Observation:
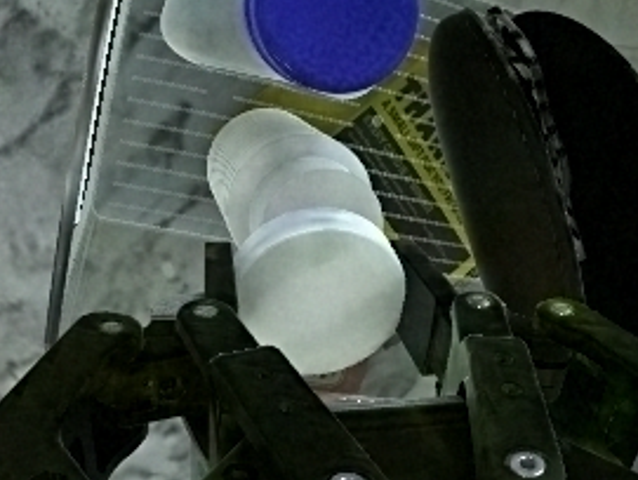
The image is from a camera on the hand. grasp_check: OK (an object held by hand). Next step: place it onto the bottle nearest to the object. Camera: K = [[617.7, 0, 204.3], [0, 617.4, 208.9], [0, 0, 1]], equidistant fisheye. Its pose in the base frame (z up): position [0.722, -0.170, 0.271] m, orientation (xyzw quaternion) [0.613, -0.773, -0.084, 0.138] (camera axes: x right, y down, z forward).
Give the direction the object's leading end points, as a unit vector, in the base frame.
[0.14, -0.13, -0.98]

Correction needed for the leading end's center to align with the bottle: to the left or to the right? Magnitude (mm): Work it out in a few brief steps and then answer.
Leading end at (312, 284), bottle at (322, 231)
Gap along the axis ≈ 28.5 mm
Pushed straight on, it lands at (287, 246)
Its miss has a component of 34.2 px to the left
Scale that way ≈ 3.09 px/mm
Offset = 34.2 / 3.09 = 11.1 mm
Answer: 11.1 mm right

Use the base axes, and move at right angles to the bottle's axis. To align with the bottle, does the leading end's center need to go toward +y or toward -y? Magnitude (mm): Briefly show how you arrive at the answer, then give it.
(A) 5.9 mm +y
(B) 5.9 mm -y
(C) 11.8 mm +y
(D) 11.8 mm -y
Move to the right ≈ 11.1 mm, along [-0.21, -0.98, 0.00]
Move toward the bottom of the picture ≈ -4.4 mm, along [-0.98, 0.21, 0.00]
y: 11.1 × -0.98 + -4.4 × 0.21 = -11.8 mm
Answer: D

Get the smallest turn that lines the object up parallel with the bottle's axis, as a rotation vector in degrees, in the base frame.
[7, 8, 0]

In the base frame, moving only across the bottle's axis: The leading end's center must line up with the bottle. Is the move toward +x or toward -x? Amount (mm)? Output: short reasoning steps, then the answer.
Move to the right ≈ 11.1 mm, along [-0.21, -0.98, 0.00]
Move toward the bottom of the picture ≈ -4.4 mm, along [-0.98, 0.21, 0.00]
x: 11.1 × -0.21 + -4.4 × -0.98 = 2.0 mm
Answer: 2.0 mm +x

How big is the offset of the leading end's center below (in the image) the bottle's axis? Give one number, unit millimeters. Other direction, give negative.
4.4

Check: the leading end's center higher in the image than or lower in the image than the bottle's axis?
Lower

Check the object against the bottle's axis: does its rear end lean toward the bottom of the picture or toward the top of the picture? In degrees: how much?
9 degrees down

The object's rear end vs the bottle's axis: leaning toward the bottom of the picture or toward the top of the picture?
Down
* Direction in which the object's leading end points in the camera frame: [-0.01, -0.45, 0.89]
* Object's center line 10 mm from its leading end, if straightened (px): (323, 300)
